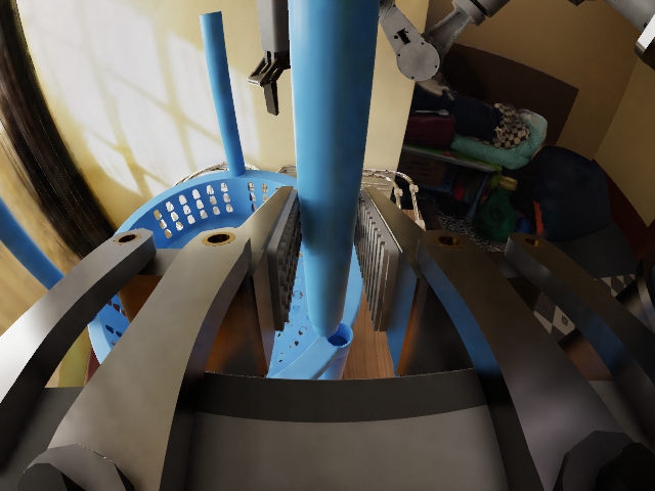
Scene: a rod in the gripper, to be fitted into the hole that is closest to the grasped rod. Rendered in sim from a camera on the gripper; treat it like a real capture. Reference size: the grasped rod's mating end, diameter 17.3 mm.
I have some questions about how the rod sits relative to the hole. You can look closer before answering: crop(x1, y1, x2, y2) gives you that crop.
crop(260, 270, 370, 380)
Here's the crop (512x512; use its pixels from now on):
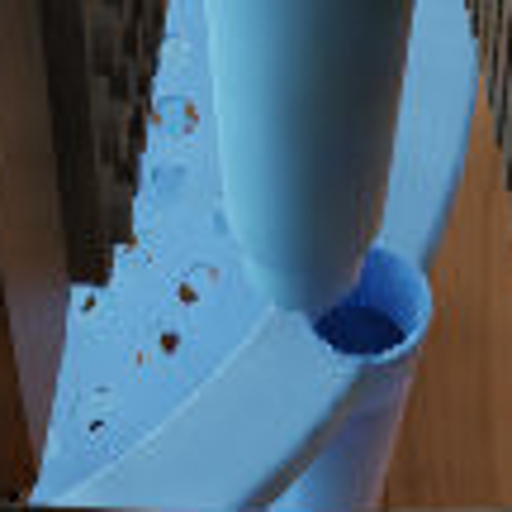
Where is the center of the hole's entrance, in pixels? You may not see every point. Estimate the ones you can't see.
(364,301)
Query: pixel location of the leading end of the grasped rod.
(303,259)
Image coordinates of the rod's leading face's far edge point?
(308,206)
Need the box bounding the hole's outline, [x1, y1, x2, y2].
[305, 247, 422, 356]
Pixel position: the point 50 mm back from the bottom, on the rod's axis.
(308,80)
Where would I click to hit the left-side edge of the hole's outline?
(305,296)
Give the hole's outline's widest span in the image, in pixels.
117 px
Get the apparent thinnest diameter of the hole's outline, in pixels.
107 px
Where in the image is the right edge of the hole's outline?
(422,305)
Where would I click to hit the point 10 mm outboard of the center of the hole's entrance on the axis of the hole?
(367,277)
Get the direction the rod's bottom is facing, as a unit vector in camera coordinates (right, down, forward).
[-0.02, 0.64, 0.77]
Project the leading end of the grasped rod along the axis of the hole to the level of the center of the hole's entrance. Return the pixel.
(301,330)
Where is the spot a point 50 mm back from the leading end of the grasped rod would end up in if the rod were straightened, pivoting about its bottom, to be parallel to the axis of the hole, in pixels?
(307,80)
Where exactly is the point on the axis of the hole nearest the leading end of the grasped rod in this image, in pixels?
(373,227)
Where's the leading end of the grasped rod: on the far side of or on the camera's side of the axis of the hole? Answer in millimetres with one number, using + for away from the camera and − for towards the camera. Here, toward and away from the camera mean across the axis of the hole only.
-6
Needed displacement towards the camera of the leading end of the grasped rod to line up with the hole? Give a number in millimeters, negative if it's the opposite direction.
-6
